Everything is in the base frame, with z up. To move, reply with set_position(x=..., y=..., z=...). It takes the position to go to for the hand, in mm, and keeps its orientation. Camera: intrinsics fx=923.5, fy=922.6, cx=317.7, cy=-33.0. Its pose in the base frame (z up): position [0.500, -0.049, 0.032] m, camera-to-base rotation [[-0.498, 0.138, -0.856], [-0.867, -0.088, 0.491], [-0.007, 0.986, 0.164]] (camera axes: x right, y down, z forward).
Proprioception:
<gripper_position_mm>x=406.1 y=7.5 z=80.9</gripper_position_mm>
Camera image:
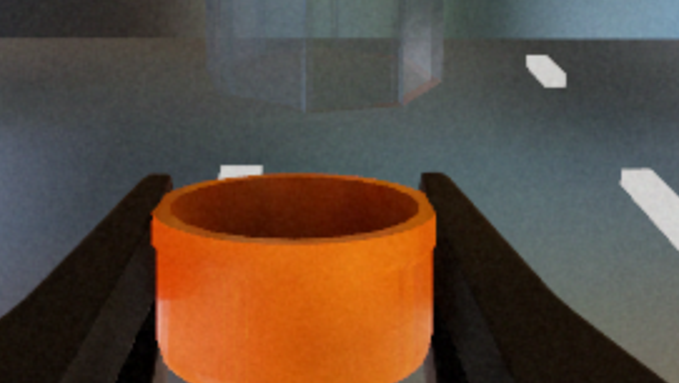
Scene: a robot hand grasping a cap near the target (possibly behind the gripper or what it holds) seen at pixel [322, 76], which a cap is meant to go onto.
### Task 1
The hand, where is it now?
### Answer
x=406.1 y=7.5 z=80.9
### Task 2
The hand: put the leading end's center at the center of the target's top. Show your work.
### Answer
Now at x=406.1 y=7.5 z=80.9
Move by x=-3.5 y=-1.4 z=-14.0
x: 406.1 - 3.5 = 402.6
y: 7.5 - 1.4 = 6.1
z: 80.9 - 14.0 = 66.9
Answer: set_position(x=402.6, y=6.1, z=66.9)
